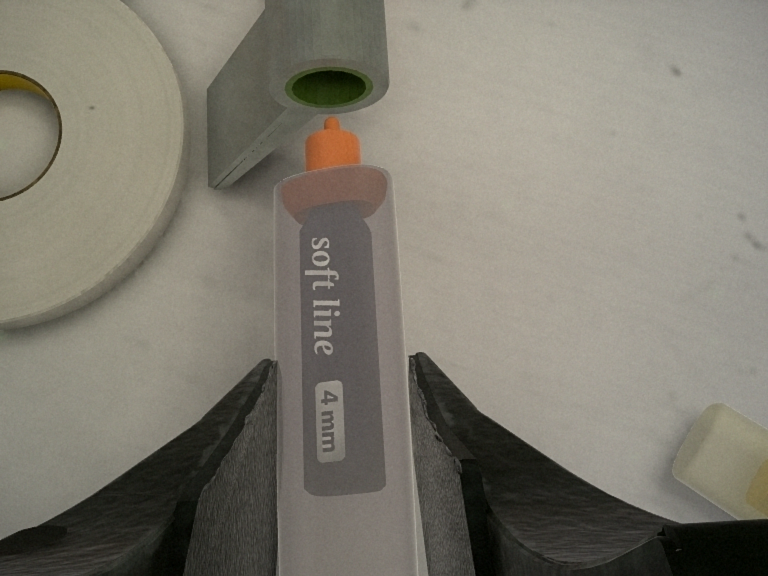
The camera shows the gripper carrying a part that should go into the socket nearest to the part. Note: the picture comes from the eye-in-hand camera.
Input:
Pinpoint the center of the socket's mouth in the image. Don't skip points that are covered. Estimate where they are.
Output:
[329, 88]
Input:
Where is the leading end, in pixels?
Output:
[331, 118]
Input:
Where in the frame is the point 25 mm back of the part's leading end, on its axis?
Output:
[335, 220]
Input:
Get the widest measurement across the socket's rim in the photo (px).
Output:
74
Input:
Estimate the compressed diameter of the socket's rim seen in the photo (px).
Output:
34
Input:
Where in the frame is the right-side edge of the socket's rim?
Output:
[366, 87]
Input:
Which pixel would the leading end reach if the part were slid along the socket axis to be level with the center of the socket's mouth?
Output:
[330, 89]
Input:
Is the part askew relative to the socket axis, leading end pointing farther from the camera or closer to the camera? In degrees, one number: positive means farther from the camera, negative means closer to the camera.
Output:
10.7
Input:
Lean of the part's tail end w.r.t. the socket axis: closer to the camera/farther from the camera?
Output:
Closer
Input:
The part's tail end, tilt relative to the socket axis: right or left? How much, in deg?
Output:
0.6° left
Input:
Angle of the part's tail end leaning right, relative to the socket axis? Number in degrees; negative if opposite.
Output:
-0.6
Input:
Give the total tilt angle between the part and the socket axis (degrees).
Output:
10.7
